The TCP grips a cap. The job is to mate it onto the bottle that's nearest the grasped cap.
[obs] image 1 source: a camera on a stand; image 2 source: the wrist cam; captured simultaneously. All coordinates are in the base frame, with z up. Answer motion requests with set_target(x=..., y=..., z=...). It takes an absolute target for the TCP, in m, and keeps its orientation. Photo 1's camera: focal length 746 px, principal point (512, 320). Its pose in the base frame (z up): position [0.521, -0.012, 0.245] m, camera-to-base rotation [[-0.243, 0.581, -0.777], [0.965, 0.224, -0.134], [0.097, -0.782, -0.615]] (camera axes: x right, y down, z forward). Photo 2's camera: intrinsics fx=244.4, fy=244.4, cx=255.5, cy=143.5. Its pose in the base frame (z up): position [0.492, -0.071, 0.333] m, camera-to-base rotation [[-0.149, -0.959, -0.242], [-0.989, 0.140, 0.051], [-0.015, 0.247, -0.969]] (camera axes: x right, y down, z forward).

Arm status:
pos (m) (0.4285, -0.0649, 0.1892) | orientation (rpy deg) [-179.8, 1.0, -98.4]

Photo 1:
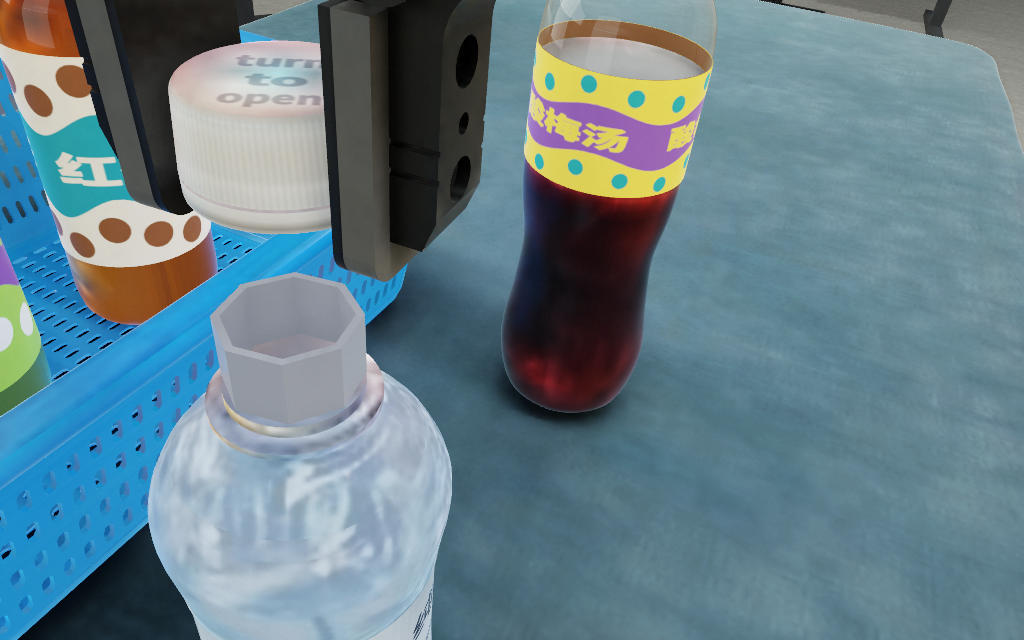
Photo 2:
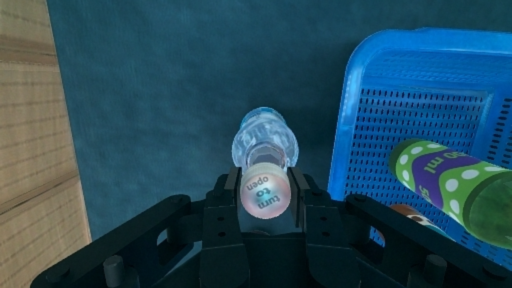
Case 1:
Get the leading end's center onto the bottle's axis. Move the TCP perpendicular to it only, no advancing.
set_target(x=0.4304, y=-0.0668, z=0.1892)
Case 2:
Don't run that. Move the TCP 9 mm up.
set_target(x=0.4285, y=-0.0649, z=0.1982)
